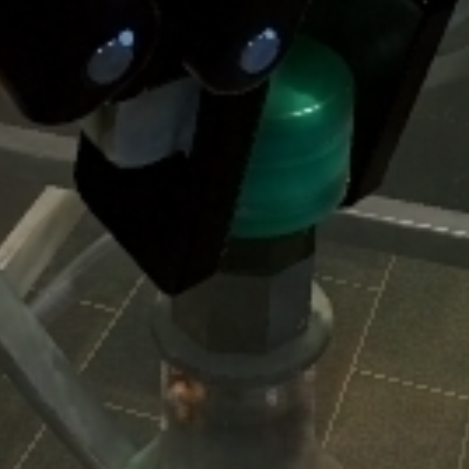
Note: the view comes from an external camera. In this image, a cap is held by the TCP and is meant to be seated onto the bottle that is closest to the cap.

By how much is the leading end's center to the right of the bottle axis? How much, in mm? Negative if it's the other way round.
0.3
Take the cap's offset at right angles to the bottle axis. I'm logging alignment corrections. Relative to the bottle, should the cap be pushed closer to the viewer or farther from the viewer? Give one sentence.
It should be pushed farther from the viewer.
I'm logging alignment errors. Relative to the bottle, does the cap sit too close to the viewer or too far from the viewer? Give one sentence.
It sits too close to the viewer.
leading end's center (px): (250, 179)
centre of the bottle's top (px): (245, 230)
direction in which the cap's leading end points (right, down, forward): [-0.07, 0.88, 0.46]
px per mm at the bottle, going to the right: 7.3
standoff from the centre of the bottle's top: 9.7 mm
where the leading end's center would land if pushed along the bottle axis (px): (247, 238)
